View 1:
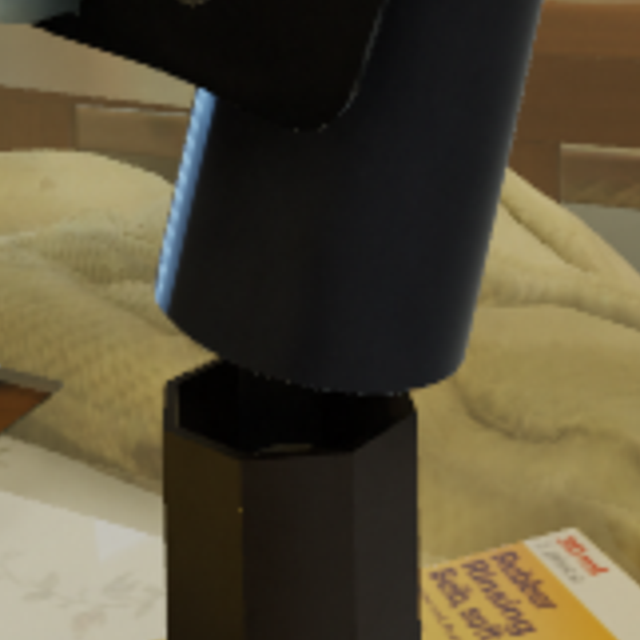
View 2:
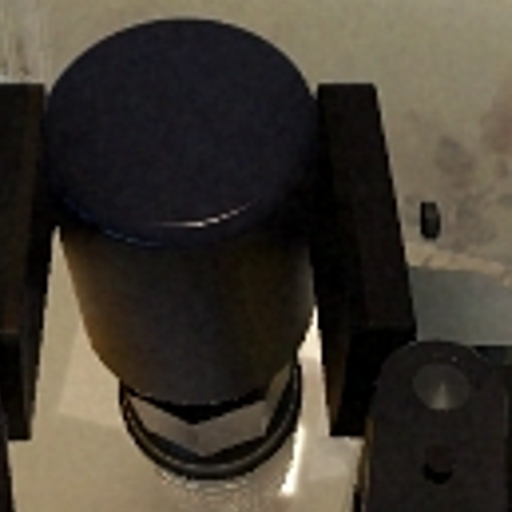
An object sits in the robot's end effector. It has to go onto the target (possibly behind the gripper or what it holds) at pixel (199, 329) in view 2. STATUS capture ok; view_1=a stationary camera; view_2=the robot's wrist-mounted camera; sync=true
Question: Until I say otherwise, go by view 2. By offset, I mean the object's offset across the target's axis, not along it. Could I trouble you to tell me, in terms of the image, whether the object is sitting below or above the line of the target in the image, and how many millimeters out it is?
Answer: Above, 3.0 mm
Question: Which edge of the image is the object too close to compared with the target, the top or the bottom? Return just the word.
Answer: top
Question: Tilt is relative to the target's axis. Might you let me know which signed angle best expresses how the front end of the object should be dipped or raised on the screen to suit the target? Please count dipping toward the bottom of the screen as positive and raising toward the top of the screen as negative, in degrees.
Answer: -13°
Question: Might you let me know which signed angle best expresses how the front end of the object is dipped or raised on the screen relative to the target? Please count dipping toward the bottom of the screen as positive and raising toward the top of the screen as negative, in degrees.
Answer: +13°
